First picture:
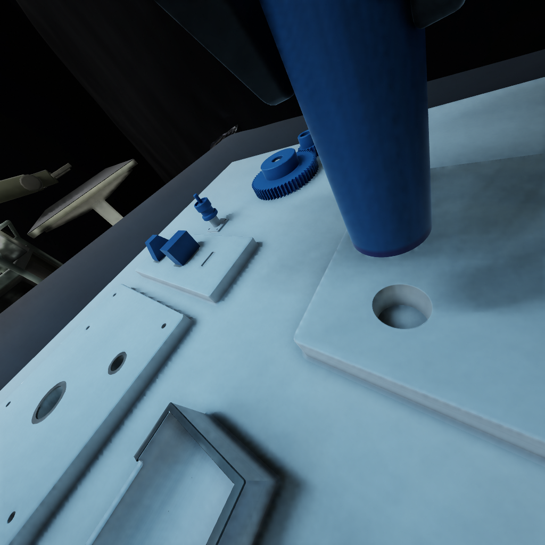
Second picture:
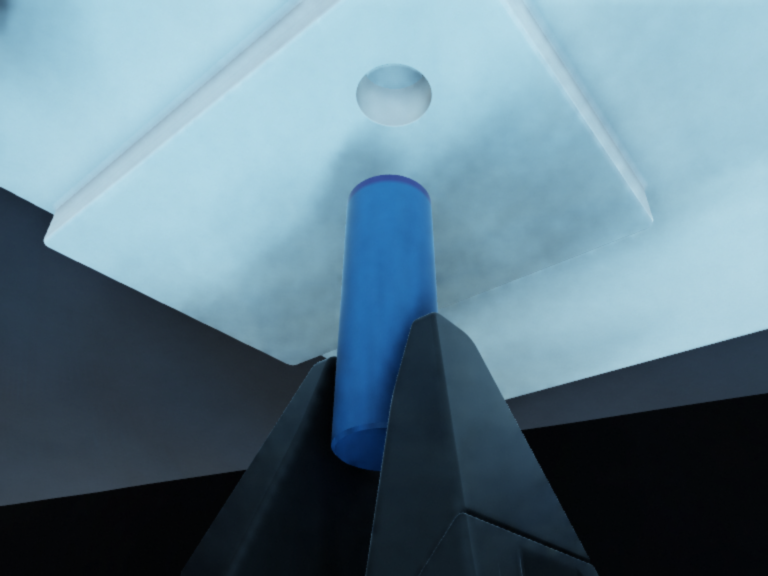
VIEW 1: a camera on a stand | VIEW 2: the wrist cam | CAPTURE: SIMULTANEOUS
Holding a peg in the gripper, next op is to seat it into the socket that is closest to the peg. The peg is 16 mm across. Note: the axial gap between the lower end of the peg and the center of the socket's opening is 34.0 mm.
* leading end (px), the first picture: (388, 231)
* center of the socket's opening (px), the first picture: (400, 304)
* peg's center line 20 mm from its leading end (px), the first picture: (370, 146)
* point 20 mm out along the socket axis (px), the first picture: (397, 265)
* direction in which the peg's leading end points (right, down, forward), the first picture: [0.49, 0.59, 0.64]
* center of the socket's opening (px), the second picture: (393, 97)
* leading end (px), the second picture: (389, 205)
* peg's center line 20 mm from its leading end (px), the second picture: (388, 287)
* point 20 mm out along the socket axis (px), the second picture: (392, 160)
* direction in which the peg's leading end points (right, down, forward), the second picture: [0.01, -0.78, 0.62]
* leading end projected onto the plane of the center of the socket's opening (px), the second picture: (391, 89)
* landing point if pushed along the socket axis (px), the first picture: (396, 309)
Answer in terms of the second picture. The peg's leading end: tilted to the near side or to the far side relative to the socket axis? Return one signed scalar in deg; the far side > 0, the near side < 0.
5
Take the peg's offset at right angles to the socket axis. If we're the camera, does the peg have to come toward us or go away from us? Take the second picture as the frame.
away from us
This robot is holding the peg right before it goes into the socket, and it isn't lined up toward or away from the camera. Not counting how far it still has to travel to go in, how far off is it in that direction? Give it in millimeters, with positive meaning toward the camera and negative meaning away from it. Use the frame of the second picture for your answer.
+2.0 mm
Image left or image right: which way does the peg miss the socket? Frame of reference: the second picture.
Image left
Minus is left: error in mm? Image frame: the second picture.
-0.6 mm
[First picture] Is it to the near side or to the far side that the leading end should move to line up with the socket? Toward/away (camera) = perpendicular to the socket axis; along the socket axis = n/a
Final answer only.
far side
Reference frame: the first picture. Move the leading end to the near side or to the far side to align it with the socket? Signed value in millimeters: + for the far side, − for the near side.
1.6
